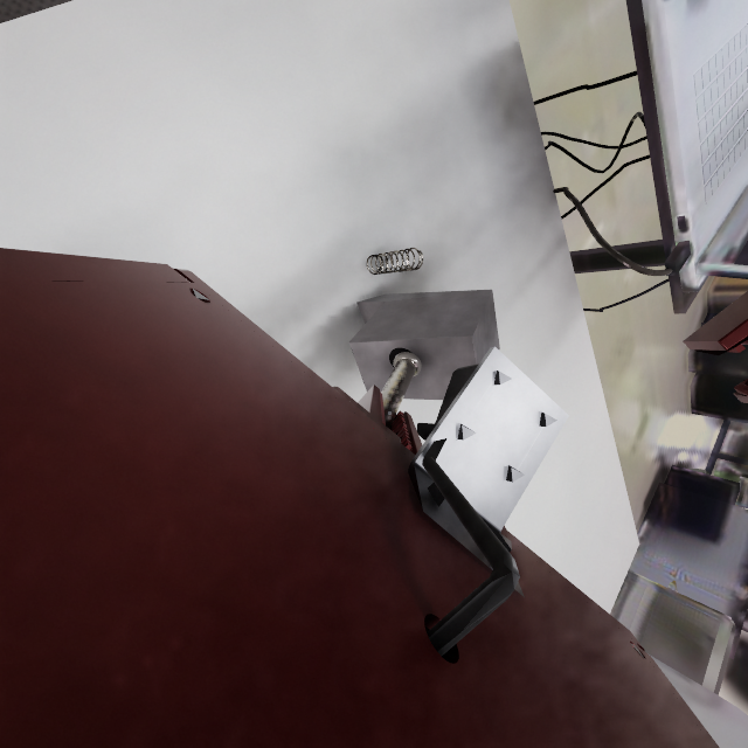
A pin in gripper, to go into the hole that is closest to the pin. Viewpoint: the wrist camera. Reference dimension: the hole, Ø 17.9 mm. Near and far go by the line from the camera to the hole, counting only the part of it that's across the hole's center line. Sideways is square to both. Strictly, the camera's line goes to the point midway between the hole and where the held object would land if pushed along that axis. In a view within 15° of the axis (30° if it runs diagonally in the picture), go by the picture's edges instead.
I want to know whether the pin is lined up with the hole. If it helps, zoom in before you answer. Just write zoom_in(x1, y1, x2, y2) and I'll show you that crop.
zoom_in(360, 320, 480, 440)
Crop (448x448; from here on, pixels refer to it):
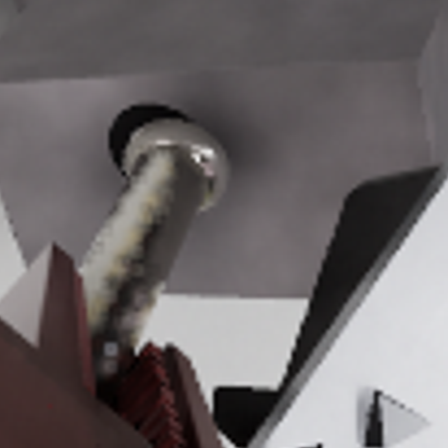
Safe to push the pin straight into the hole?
Not yet. Swing the pin's rear end 3.5° left, pivoting on its leading end. Move the pin 0.3 cm left and 0.3 cm farther from the camera. Then slide it straight in.
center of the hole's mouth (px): [160, 151]
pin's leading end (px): [179, 160]
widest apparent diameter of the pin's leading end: 106 px
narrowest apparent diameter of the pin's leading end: 82 px
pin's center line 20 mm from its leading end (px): [140, 240]
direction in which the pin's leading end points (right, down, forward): [0.35, -0.60, 0.72]
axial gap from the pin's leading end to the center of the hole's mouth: 0.3 cm
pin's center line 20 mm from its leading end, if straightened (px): [133, 235]
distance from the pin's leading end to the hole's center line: 0.4 cm
